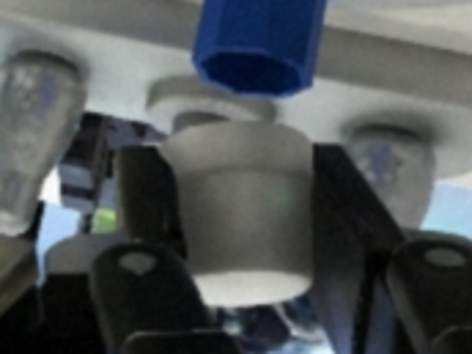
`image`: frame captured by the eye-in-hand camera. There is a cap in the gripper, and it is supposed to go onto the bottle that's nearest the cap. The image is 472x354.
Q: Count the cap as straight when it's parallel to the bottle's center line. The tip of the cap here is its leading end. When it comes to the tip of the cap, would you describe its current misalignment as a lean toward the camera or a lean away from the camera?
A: Away
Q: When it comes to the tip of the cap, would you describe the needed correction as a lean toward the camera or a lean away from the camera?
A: Toward
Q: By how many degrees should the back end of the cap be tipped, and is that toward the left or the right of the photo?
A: 14°, toward the left.
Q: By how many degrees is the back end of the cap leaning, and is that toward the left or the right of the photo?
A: 14°, toward the right.
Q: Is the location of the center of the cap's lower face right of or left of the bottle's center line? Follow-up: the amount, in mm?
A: 0.7 mm left
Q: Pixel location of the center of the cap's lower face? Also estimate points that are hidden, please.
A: [231, 151]
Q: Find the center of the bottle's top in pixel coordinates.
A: [250, 74]
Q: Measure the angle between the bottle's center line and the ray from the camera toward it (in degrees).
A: 66
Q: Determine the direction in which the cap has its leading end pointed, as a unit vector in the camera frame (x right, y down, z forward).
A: [0.00, -0.92, 0.39]
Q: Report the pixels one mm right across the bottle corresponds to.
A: 6.1
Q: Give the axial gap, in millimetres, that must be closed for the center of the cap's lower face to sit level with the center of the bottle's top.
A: 14.2 mm
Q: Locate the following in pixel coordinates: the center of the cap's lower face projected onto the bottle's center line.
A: [235, 153]
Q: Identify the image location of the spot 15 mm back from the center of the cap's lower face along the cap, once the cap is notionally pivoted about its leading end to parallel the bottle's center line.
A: [215, 240]
